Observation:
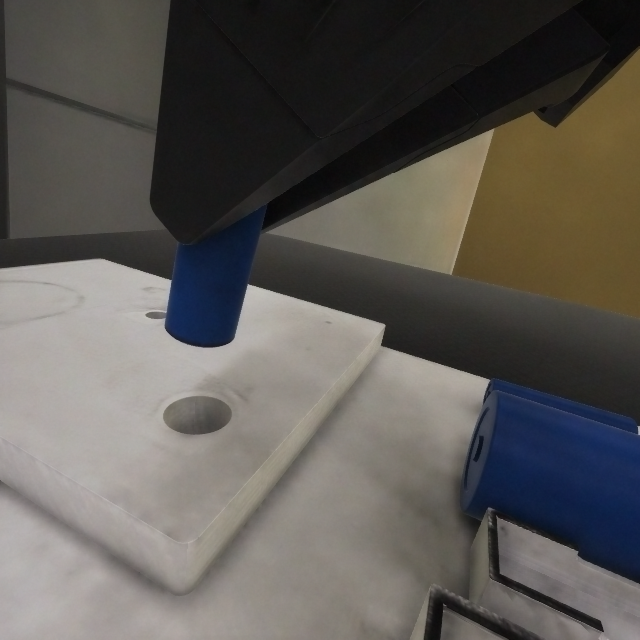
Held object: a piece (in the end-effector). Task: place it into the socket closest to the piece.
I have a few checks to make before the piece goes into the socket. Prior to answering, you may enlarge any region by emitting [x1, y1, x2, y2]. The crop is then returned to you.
[20, 220, 380, 580]
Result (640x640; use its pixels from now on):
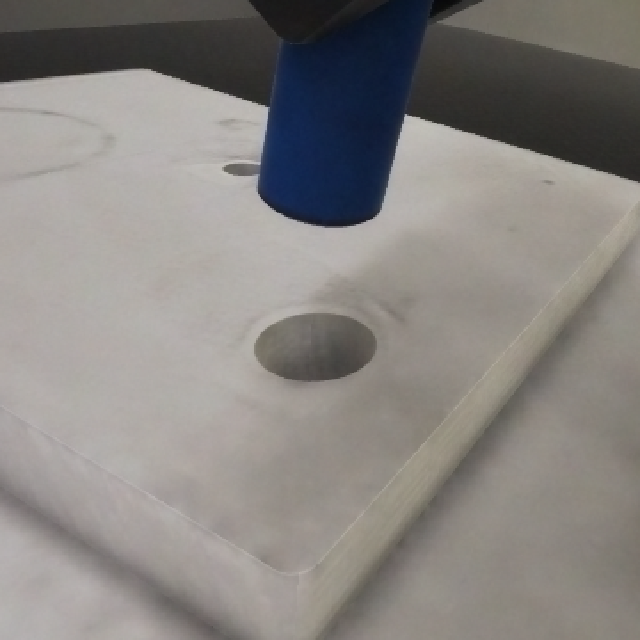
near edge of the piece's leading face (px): (317, 228)
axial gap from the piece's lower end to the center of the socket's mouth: 25 mm
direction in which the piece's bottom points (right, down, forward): [-0.30, 0.88, 0.37]
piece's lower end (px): (321, 197)
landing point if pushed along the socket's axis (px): (310, 358)
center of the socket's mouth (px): (317, 343)
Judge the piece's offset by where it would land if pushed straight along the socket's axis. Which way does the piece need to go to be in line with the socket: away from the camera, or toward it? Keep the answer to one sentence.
It needs to go away from the camera.
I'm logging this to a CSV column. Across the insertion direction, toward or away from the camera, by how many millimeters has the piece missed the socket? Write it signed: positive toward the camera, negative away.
4
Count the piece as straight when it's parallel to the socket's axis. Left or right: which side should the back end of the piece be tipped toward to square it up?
Left
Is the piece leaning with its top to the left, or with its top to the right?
Top to the right
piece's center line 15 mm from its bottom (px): (342, 91)
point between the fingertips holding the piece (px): (326, 16)
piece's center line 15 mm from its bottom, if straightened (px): (328, 86)
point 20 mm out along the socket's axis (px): (325, 222)
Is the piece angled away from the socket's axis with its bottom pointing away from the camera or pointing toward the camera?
away
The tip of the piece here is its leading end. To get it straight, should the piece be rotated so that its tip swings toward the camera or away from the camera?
Toward the camera
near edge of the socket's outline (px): (315, 380)
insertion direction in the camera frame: [-0.17, 0.93, 0.33]
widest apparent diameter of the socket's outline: 120 px
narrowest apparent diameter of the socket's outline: 67 px
